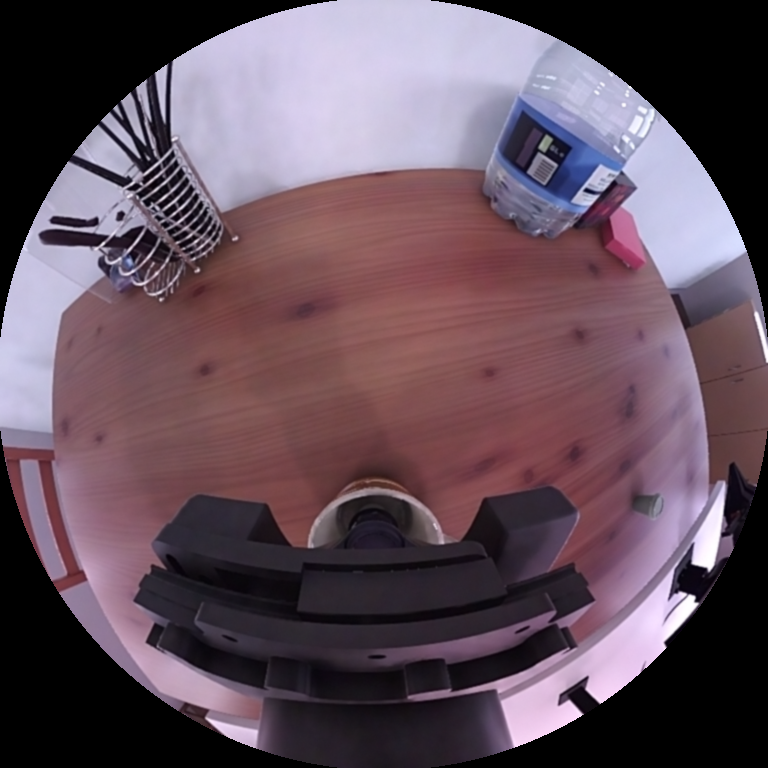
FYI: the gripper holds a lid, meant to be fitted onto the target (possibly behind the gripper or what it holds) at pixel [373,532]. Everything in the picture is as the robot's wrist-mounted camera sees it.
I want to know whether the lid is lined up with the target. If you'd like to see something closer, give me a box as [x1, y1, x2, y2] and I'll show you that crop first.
[300, 480, 420, 600]
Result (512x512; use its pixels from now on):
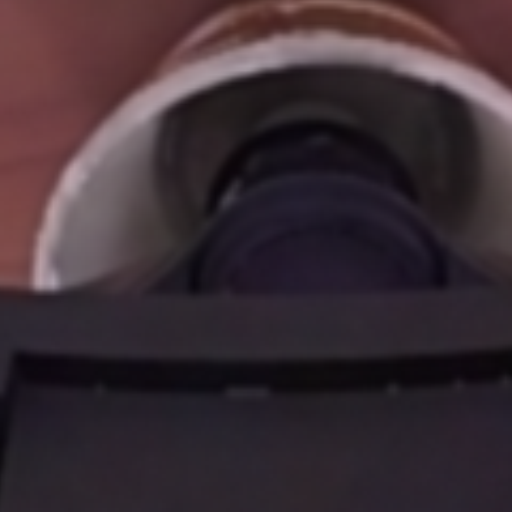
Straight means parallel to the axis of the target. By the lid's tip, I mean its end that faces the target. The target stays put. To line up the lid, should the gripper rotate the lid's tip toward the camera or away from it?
Rotate the tip 5° away from the camera.
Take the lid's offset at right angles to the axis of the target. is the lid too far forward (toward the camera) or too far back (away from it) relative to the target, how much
too far forward, 2.6 mm
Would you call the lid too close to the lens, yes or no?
Yes
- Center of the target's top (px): (312, 225)
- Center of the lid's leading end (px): (318, 286)
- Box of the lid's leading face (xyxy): [186, 173, 449, 387]
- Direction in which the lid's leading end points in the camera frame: [-0.06, 0.09, 0.99]
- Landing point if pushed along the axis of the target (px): (314, 211)
